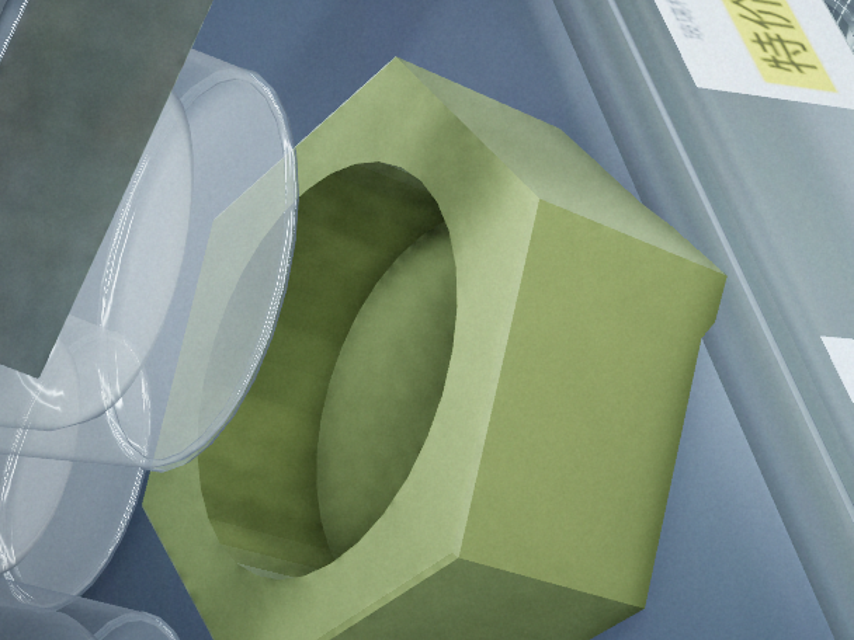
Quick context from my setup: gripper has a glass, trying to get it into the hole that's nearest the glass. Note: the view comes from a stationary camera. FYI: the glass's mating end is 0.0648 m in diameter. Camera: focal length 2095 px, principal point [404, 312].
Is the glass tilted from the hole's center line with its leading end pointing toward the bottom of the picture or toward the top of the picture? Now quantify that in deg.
Up, 5 deg
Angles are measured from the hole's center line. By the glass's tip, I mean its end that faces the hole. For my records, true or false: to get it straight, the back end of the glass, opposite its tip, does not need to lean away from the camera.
True
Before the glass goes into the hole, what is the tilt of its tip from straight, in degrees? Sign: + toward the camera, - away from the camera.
+4°
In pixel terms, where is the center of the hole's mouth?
[318, 366]
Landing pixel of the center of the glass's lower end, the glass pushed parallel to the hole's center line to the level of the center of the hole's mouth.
[310, 308]
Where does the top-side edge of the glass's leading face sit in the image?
[252, 72]
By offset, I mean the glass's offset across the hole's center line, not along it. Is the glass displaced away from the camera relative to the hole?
Yes
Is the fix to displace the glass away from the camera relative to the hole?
No
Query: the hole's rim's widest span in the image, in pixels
430 px
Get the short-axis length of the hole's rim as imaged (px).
233 px
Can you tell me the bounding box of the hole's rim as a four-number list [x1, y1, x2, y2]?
[198, 163, 456, 579]
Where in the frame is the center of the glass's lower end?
[201, 271]
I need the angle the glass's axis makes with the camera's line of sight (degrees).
65 deg
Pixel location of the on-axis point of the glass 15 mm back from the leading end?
[111, 249]
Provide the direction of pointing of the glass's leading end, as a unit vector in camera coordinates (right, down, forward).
[0.83, 0.21, 0.51]
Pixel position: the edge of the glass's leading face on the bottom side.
[150, 469]
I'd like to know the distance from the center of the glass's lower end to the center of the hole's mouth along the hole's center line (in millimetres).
20.5 mm
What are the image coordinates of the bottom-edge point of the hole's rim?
[249, 572]
